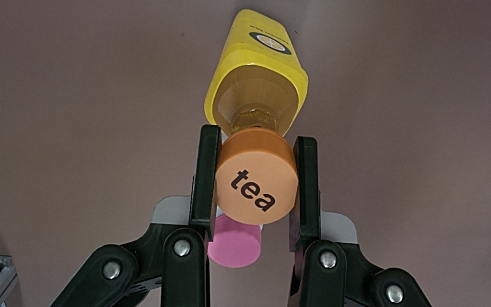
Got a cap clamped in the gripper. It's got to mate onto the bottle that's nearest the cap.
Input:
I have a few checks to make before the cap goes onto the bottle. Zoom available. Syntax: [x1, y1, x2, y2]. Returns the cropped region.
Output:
[200, 50, 390, 240]
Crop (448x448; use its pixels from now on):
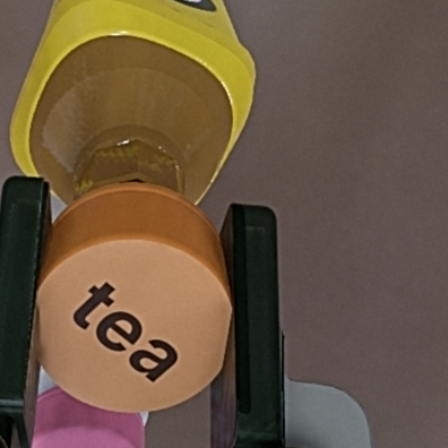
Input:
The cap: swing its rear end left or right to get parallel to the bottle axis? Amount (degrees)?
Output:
right, 0.6°
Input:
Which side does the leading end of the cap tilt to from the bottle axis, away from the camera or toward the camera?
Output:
away
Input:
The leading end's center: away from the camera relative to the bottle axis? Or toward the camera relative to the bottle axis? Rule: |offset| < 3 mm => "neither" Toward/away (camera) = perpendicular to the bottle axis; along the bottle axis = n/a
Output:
toward
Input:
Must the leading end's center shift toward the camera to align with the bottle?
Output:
no
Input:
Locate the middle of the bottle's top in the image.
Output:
[130, 224]
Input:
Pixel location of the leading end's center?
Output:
[132, 264]
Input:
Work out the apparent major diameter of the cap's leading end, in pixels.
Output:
183 px
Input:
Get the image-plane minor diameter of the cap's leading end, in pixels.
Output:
160 px
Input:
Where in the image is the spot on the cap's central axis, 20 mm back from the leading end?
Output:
[131, 328]
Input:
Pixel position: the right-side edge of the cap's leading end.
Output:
[224, 264]
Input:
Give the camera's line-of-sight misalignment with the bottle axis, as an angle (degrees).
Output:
30.6°
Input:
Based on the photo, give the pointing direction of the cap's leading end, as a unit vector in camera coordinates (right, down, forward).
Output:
[0.04, -0.45, 0.89]
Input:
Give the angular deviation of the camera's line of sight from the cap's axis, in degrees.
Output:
28.2°
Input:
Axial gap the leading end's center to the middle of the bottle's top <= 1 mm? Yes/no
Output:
no
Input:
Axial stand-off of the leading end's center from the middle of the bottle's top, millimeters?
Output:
35.2 mm
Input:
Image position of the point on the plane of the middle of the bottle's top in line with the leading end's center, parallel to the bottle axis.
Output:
[131, 171]
